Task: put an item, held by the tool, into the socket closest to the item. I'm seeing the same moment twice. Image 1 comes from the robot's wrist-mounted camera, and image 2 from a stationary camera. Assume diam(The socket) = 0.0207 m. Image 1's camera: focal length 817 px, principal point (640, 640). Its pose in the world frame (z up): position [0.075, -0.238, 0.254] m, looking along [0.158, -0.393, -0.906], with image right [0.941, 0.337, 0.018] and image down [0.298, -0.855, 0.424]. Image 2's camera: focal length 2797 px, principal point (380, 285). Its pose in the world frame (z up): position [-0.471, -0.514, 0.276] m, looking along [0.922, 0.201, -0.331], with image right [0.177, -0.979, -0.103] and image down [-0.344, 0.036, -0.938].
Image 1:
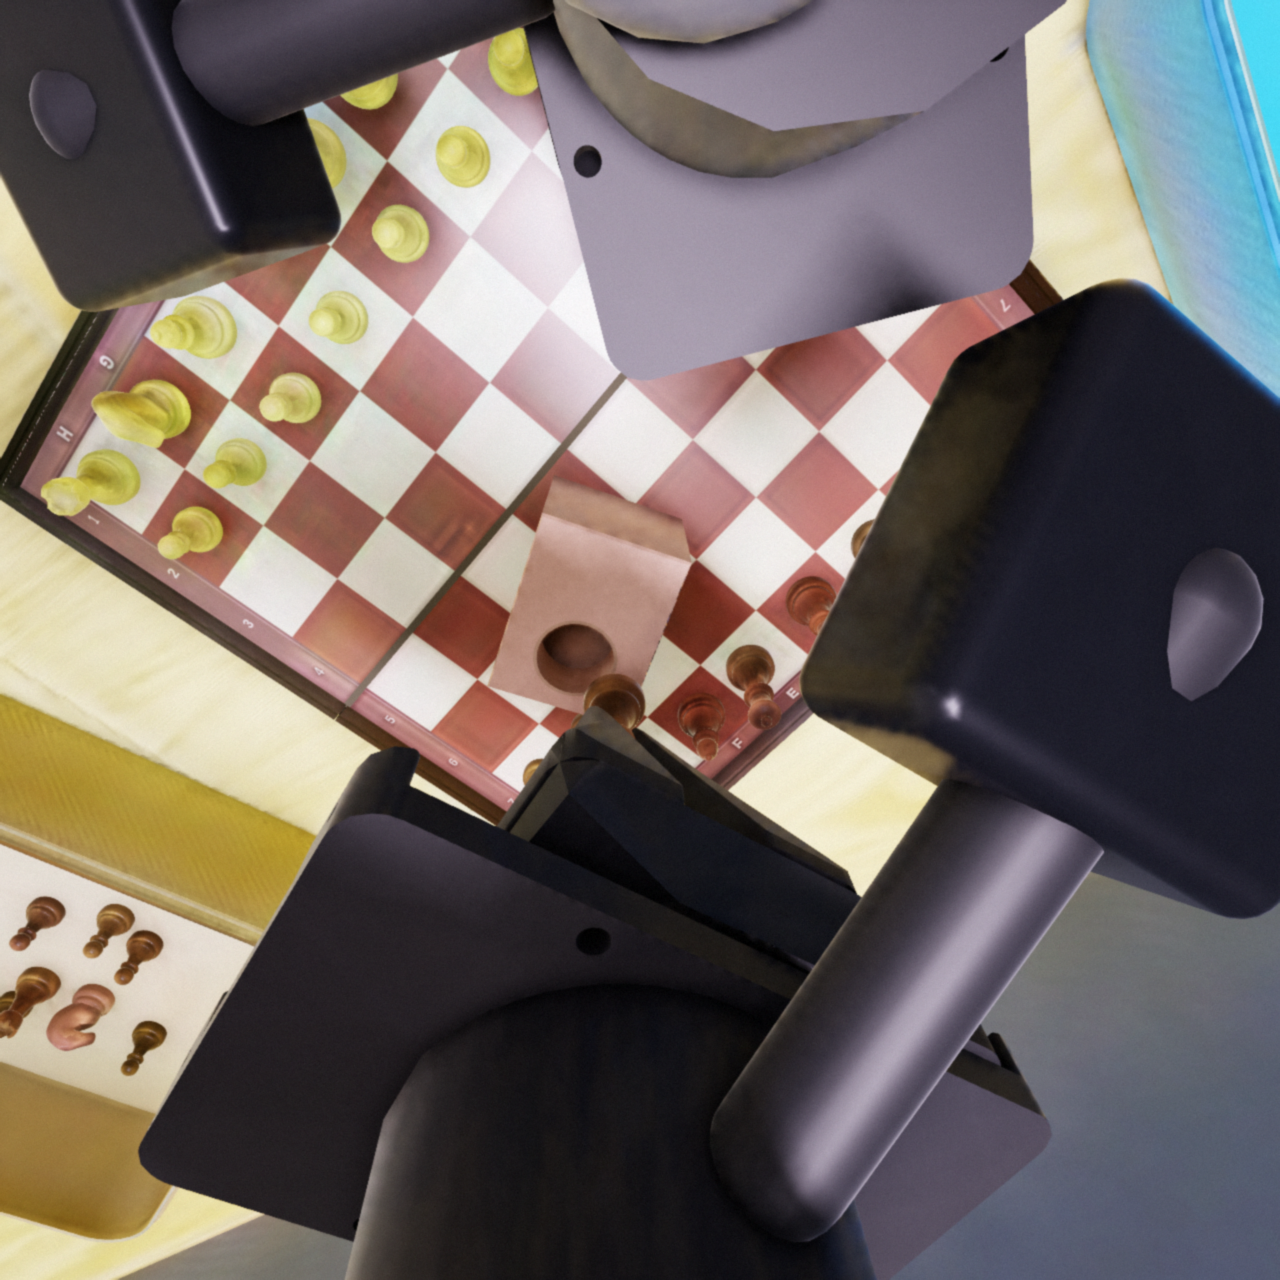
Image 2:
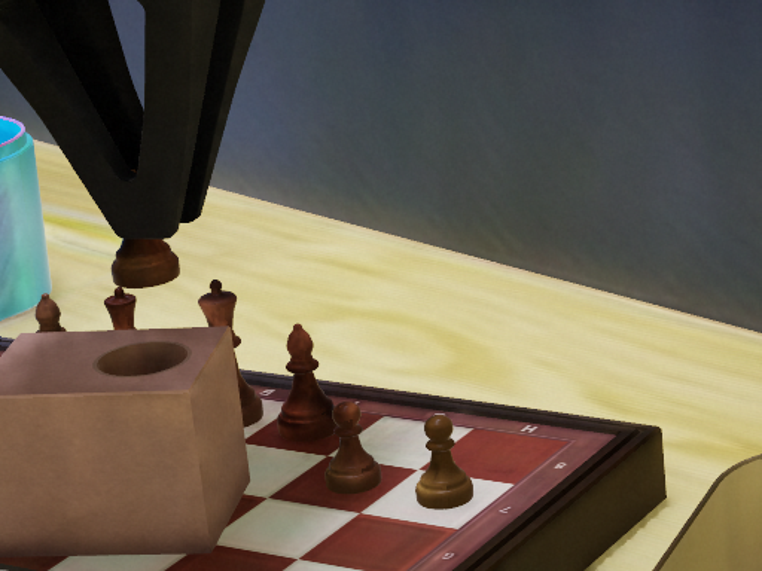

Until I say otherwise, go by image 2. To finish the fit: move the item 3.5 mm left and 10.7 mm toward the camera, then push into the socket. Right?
Yes. It's already straight, so go ahead.

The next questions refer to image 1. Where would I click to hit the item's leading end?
(614, 699)

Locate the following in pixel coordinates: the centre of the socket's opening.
(575, 659)

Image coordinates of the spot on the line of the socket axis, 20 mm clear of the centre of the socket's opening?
(570, 695)

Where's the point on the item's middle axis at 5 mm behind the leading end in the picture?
(614, 709)

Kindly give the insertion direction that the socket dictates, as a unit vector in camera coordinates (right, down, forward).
[-0.02, -0.42, 0.91]

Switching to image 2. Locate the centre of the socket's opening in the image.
(142, 358)

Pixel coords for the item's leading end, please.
(146, 278)

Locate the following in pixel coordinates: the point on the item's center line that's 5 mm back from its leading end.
(143, 257)

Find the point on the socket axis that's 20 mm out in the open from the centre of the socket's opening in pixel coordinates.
(130, 275)

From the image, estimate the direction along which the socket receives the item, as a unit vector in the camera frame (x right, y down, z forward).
[0.10, 0.94, 0.33]

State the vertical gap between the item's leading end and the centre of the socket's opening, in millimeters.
15.4 mm

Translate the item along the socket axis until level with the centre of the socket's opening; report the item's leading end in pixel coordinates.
(155, 340)

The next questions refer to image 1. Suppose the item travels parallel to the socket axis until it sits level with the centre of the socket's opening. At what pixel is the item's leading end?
(614, 672)
